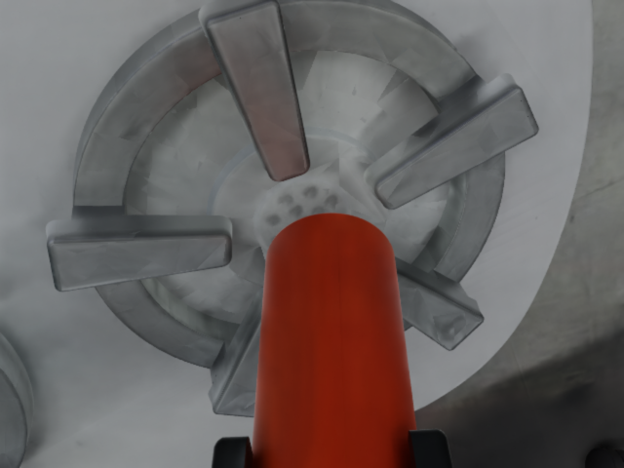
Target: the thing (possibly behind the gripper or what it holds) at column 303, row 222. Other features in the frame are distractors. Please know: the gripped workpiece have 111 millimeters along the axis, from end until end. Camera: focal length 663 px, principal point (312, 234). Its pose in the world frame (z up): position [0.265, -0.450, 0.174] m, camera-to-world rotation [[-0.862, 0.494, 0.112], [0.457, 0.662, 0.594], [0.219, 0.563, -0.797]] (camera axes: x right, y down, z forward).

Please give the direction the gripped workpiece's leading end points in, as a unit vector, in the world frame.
[-0.23, 0.03, -0.97]
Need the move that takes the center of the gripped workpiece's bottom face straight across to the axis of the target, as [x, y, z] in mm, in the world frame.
[2.8, -2.2, 0.0]
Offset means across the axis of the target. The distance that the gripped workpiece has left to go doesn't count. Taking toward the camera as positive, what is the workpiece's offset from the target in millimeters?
-2 mm
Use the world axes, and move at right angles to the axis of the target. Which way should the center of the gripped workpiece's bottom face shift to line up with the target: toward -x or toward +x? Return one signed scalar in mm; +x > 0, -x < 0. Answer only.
3
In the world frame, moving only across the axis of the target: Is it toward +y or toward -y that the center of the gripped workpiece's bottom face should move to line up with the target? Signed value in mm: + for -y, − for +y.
2
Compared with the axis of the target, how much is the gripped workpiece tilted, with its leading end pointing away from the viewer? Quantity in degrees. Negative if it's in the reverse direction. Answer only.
-1
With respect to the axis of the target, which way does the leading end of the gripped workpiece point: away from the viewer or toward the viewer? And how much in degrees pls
Toward, 1°
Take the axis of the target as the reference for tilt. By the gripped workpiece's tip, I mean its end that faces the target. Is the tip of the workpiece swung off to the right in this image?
Yes.
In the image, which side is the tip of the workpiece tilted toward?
Right
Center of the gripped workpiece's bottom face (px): (330, 260)
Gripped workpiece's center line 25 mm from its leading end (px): (331, 327)
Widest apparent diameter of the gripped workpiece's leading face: 128 px
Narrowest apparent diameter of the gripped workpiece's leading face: 94 px
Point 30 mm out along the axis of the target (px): (327, 284)
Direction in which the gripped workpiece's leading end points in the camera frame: [0.00, -0.64, 0.77]
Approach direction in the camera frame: [-0.22, -0.56, 0.80]
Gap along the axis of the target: 19 mm
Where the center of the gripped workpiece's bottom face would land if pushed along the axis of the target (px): (314, 222)
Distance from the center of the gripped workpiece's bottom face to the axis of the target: 4 mm
